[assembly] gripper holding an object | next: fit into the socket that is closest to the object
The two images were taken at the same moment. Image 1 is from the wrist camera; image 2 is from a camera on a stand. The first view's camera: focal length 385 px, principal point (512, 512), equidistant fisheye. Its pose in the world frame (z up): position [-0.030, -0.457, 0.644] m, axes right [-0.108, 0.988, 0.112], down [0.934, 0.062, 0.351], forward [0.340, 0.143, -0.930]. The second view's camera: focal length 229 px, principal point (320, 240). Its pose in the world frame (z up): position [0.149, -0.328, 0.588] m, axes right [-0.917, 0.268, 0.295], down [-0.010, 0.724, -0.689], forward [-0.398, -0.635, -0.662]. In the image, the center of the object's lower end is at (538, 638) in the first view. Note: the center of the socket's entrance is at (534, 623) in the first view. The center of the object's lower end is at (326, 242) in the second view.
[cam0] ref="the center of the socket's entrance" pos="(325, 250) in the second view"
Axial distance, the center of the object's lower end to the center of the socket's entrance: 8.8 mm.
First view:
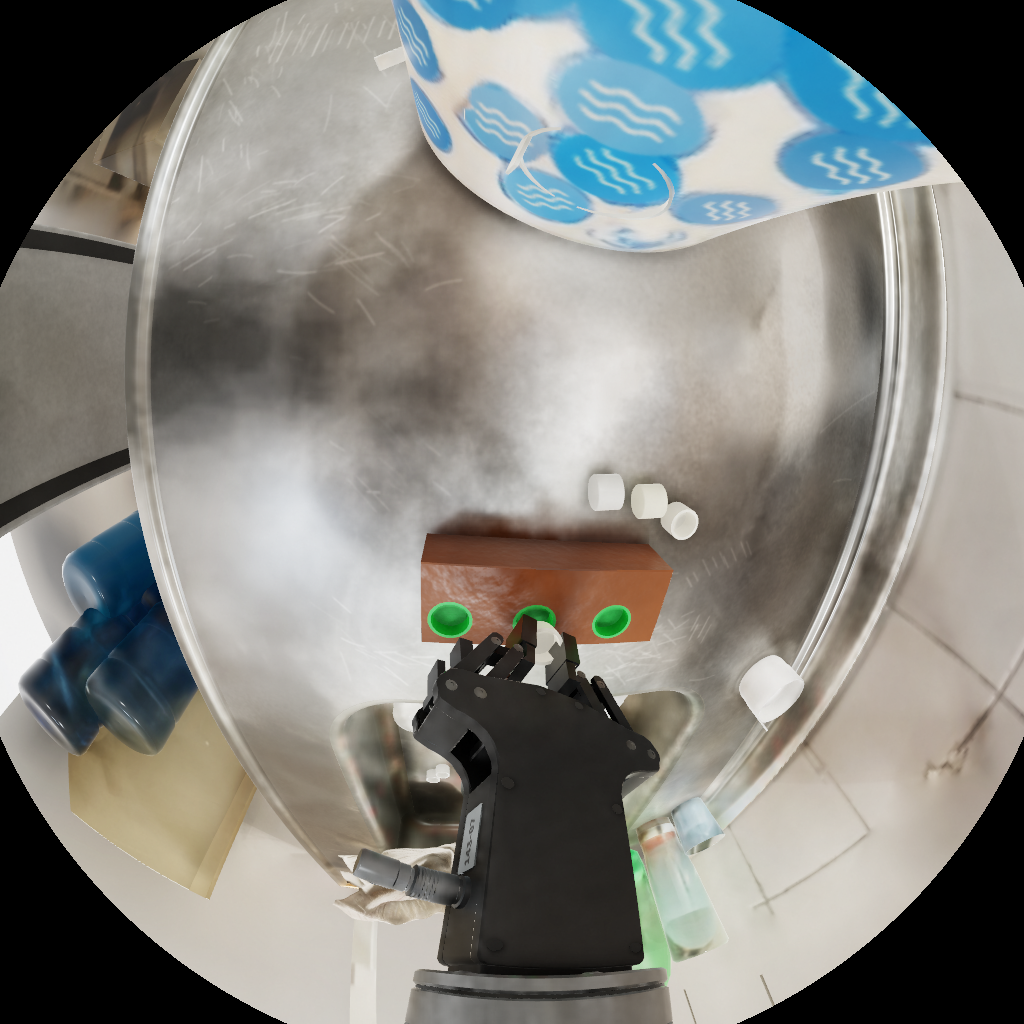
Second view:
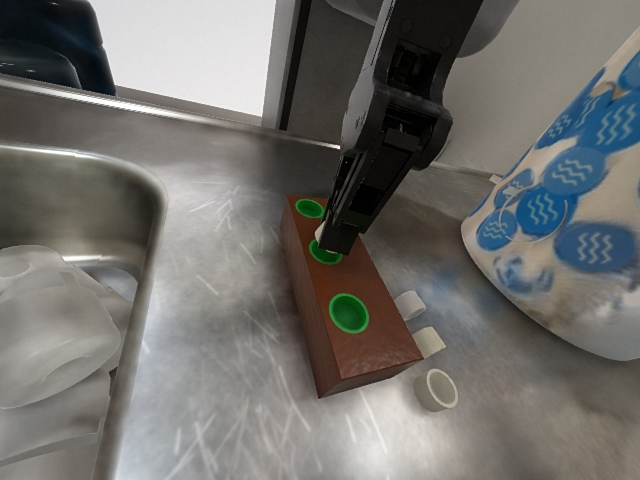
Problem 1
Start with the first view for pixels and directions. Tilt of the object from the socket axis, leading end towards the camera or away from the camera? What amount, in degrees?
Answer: Away, 21.3°

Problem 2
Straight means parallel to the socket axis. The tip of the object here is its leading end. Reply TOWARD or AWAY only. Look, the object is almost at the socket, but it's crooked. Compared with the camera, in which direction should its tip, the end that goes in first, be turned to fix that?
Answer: TOWARD

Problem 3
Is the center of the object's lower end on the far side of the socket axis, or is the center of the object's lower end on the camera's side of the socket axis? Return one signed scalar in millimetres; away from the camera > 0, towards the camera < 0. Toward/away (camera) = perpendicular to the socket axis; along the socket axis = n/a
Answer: +3

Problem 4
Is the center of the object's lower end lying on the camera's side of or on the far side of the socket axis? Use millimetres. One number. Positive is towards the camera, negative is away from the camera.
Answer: -3
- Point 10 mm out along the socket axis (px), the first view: (537, 635)
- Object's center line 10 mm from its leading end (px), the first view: (542, 644)
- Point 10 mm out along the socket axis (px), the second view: (331, 239)
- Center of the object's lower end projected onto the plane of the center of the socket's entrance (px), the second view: (321, 251)
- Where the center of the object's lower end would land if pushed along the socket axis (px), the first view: (535, 627)
